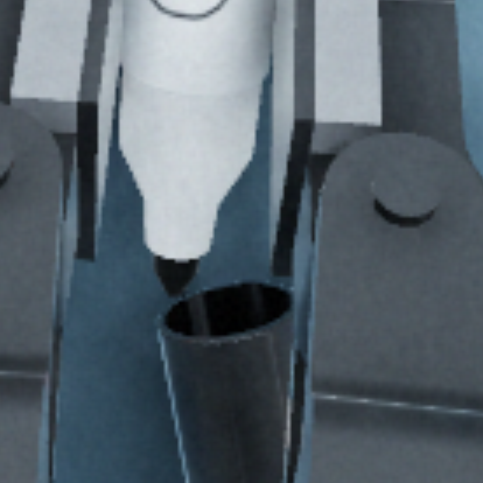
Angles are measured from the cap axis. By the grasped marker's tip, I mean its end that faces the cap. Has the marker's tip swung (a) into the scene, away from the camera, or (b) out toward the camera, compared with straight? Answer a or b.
a

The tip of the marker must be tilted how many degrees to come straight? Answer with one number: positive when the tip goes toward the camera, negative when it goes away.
+14°

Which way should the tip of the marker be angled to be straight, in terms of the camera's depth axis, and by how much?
Toward the camera, 14°

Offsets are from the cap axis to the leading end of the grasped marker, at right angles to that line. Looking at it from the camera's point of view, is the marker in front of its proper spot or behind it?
front

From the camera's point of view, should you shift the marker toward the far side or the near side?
The far side

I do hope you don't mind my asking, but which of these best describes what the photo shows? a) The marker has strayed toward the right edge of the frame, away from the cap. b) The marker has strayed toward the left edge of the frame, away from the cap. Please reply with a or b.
b

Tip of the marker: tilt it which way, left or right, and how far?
13° to the right
